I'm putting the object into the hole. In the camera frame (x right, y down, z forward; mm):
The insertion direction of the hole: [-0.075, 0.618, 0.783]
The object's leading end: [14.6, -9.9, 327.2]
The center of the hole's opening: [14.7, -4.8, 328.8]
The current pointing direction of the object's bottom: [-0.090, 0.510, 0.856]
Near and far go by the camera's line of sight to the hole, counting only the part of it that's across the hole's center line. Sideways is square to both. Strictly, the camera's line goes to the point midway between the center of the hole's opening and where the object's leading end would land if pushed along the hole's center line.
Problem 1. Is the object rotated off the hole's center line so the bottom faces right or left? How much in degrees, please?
left, 2°
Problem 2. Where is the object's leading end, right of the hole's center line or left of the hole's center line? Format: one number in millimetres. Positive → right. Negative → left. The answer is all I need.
-1
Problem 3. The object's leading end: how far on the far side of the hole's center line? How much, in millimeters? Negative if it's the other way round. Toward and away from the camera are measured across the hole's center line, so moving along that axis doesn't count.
3
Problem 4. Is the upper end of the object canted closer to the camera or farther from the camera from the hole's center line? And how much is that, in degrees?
closer, 7°
